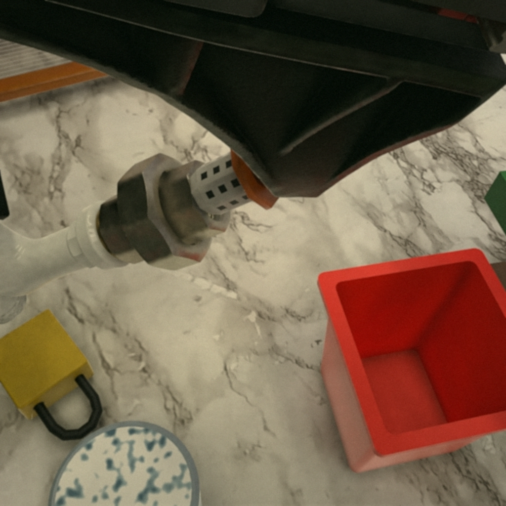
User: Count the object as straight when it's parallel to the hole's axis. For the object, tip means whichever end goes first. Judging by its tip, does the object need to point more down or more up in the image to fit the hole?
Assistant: up
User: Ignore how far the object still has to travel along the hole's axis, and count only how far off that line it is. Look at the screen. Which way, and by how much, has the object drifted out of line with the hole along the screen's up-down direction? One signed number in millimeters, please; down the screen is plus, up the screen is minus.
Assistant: -1.9 mm
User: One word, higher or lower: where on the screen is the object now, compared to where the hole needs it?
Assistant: higher
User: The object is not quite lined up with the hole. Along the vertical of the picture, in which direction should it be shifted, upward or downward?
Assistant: Downward
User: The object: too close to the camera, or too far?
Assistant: Too close
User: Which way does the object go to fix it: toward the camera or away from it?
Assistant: Away from the camera, 6.9 mm.
